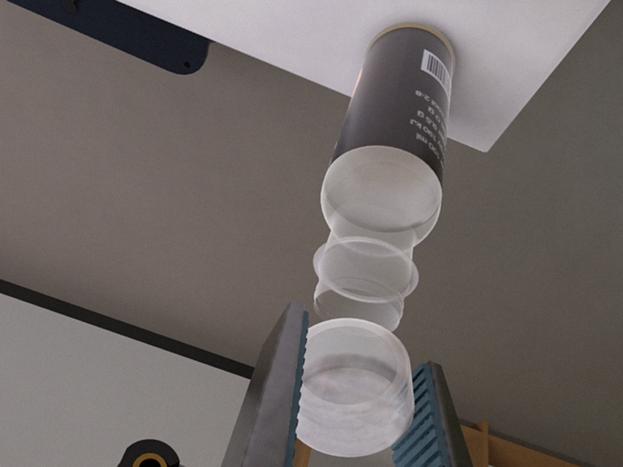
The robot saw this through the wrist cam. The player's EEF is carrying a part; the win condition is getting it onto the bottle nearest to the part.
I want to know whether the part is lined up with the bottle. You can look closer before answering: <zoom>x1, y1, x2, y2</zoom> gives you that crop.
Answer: <zoom>250, 240, 460, 450</zoom>
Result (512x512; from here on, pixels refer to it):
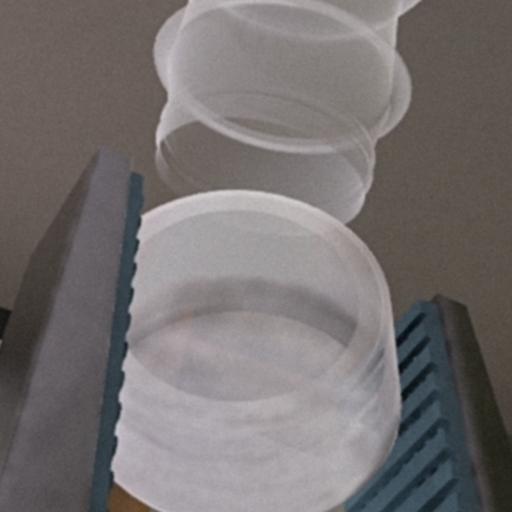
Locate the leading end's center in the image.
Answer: (235, 310)
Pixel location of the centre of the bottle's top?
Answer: (261, 163)
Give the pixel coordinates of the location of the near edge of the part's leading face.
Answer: (249, 184)
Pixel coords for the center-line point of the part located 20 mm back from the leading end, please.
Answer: (239, 421)
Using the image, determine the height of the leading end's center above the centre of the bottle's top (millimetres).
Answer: 24.2 mm
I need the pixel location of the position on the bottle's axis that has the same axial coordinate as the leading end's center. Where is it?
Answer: (232, 309)
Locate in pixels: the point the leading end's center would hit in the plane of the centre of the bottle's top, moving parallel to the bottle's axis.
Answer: (264, 164)
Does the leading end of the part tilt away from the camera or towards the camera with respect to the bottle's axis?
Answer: Away
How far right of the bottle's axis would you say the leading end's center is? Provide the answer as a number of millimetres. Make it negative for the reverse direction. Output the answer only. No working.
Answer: 0.5
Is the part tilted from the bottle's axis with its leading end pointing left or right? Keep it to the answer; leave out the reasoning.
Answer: Left
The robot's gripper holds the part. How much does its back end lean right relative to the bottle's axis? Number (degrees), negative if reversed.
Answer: 8.7
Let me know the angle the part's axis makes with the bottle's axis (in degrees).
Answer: 26.5 degrees
